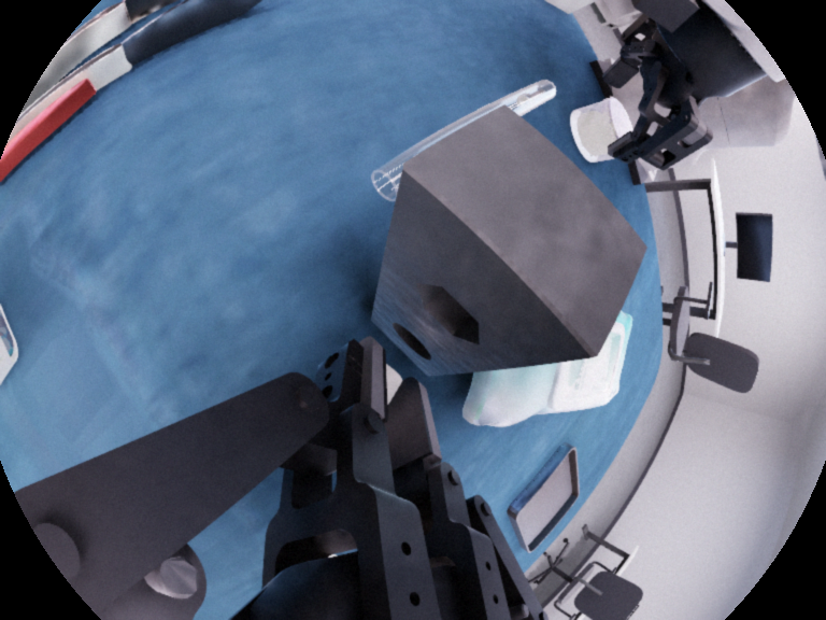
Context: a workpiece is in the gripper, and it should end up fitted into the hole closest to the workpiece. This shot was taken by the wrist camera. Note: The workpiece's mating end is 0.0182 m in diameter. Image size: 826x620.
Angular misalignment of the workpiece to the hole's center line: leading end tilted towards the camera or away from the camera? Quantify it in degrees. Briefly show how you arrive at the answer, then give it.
If it were straight, the workpiece would be seen about 85° from end-on
It's seen about 79° from end-on
Its tail end leans 85 - 79 = 6° towards the camera, so its leading end points away from the camera
Answer: away, 6°
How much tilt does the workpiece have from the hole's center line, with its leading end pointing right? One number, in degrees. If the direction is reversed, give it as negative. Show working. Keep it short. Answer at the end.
Leading end at [385, 368]
10 mm back along its center line: [370, 389]
If it were straight, that would be at [367, 387]
The difference has a component of 3.7 px right
At about 2.7 px/mm, that's 3.7 / 2.7 = 1.4 mm
Its tail end leans asin(1.4 / 10) = 8° that way, so its leading end points left
Answer: -8
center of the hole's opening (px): [411, 341]
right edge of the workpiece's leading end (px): [402, 380]
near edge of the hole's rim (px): [415, 337]
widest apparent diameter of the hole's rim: 53 px
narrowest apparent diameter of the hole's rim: 11 px
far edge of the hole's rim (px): [408, 345]
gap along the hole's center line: 15.2 mm
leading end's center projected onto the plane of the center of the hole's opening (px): [413, 340]
